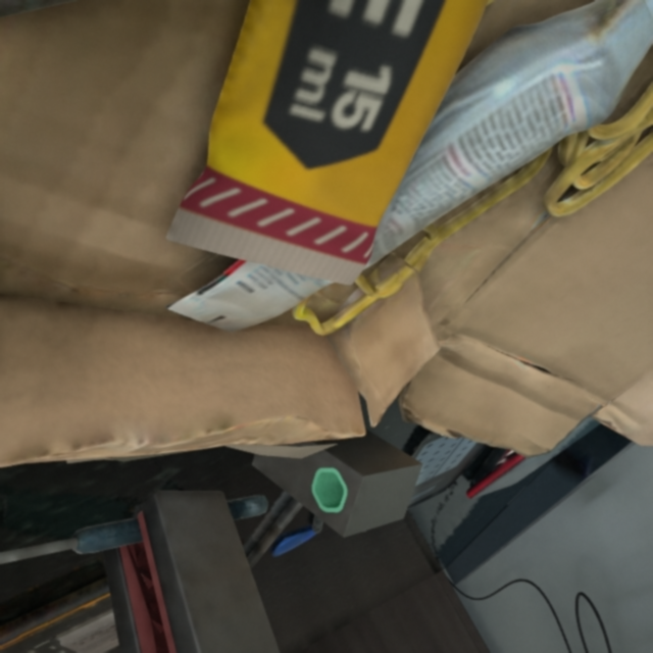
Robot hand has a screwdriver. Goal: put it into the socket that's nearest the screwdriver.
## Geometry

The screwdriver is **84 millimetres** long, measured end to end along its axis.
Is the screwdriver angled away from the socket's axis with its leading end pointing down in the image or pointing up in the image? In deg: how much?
0 degrees
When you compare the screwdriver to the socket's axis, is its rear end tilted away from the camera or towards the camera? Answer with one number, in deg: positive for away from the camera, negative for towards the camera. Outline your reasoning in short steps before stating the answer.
If it were straight, the screwdriver would be seen about 48° from end-on
It's seen about 42° from end-on
Its rear end leans 48 - 42 = 6° towards the camera, so its leading end points away from the camera
=> -6
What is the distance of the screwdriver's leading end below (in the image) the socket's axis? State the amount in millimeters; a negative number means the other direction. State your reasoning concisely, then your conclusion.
Leading end at [263, 503], socket at [329, 489]
Gap along the axis ≈ 26.0 mm
Pushed straight in, it lands at [331, 488]
Its miss has a component of 0.5 px up in the image
Scale that way ≈ 3.62 px/mm
Offset = 0.5 / 3.62 = 0.1 mm
=> -0.1
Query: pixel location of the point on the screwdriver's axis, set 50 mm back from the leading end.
[85, 540]
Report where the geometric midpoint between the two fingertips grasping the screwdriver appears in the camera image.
[163, 518]
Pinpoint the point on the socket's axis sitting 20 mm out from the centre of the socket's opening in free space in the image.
[278, 500]
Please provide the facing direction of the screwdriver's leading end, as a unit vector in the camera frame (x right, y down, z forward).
[0.58, 0.10, 0.81]
